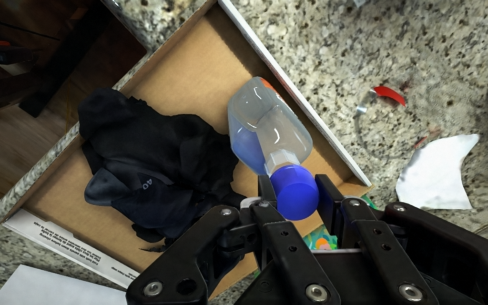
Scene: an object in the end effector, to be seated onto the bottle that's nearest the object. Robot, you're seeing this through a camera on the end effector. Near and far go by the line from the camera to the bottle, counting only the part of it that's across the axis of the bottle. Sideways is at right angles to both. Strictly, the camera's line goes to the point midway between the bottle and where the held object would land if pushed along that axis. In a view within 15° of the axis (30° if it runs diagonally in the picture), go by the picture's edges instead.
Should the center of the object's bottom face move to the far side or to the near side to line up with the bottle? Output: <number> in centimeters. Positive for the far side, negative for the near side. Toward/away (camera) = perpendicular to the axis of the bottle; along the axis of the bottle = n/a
0.0

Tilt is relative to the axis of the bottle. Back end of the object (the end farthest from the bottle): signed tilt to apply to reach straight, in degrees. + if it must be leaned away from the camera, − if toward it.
9°

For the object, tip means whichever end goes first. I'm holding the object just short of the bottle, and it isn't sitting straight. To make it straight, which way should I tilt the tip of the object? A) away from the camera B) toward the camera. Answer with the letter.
B
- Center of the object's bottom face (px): [290, 186]
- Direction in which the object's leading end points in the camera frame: [-0.03, -0.32, 0.95]
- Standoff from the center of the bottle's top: 1.4 cm
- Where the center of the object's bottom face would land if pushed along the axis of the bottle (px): [285, 175]
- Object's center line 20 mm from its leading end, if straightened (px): [298, 204]
